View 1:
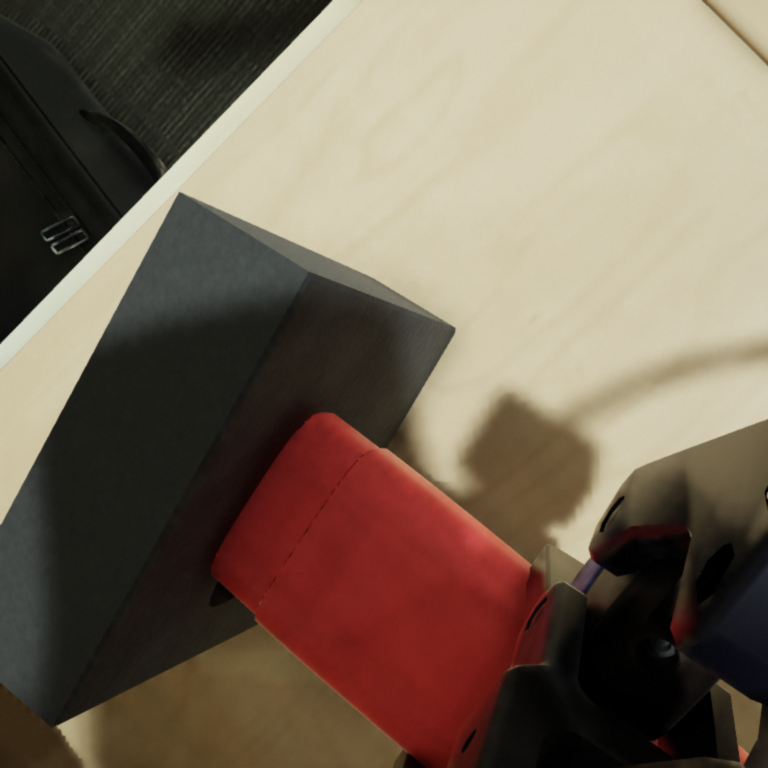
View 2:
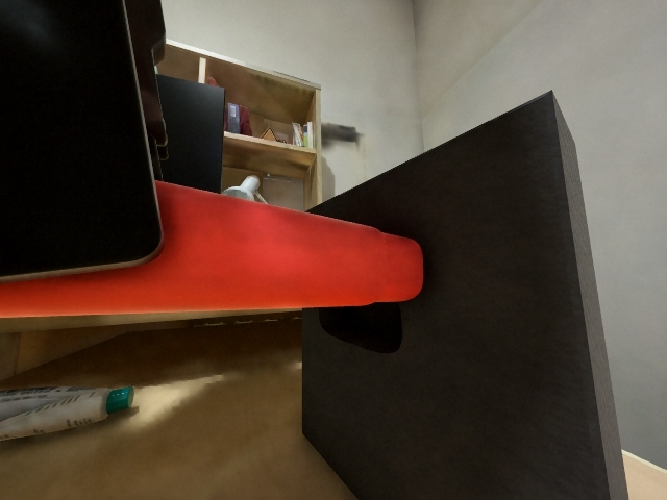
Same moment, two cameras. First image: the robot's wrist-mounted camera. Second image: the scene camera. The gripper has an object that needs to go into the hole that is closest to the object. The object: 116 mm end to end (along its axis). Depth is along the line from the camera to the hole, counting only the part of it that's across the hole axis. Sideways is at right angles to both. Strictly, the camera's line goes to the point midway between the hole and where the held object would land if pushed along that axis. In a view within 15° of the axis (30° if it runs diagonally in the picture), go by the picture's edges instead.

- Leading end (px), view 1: (272, 492)
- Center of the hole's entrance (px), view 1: (267, 524)
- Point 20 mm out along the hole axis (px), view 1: (339, 576)
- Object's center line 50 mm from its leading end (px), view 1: (466, 656)
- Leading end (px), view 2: (367, 270)
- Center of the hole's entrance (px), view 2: (351, 314)
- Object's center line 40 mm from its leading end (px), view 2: (230, 259)
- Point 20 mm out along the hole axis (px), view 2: (301, 322)
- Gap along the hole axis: 2.6 mm
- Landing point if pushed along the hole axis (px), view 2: (373, 270)
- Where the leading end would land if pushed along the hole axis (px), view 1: (262, 485)

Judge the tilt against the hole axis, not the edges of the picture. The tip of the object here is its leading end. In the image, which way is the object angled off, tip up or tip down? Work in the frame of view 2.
Tip down

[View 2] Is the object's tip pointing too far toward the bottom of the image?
Yes

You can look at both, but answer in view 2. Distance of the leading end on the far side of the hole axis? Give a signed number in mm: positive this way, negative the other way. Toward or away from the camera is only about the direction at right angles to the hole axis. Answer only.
-13.3

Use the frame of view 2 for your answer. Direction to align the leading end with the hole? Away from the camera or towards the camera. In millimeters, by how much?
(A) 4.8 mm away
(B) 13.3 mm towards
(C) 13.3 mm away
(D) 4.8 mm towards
C

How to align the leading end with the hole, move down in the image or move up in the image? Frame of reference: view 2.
Down

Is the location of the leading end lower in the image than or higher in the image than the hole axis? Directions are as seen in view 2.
Higher

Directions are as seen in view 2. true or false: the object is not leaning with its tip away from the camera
true

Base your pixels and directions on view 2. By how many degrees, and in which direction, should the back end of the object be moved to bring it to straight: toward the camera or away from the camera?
3°, toward the camera
